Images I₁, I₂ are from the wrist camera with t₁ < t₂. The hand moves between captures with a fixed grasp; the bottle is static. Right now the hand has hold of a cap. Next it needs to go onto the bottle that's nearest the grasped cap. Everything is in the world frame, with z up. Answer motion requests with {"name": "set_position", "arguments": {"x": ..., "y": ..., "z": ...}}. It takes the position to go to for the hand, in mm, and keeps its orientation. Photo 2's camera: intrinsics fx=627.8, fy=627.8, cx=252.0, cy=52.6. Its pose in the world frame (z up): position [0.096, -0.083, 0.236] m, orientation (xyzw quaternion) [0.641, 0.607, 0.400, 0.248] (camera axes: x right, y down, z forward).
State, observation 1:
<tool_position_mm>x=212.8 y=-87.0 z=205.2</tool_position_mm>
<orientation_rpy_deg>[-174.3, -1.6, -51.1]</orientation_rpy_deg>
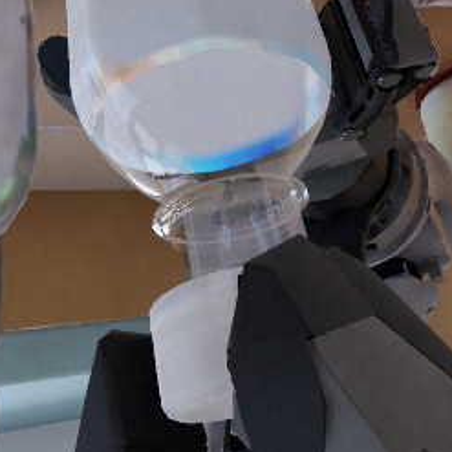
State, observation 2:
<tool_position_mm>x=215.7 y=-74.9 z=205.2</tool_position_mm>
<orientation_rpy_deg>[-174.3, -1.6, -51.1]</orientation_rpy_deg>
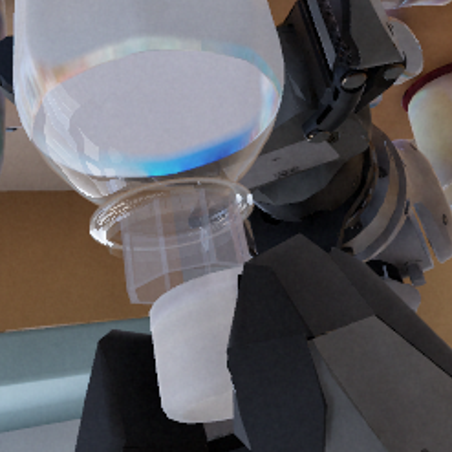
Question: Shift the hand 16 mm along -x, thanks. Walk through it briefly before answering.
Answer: Now at x=215.7 y=-74.9 z=205.2
Move by x=-16.0 y=0.0 z=0.0
x: 215.7 - 16.0 = 199.7
y: -74.9 + 0.0 = -74.9
z: 205.2 + 0.0 = 205.2
So: {"name": "set_position", "arguments": {"x": 199.7, "y": -74.9, "z": 205.2}}
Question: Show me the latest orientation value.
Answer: [-174.3, -1.6, -51.1]
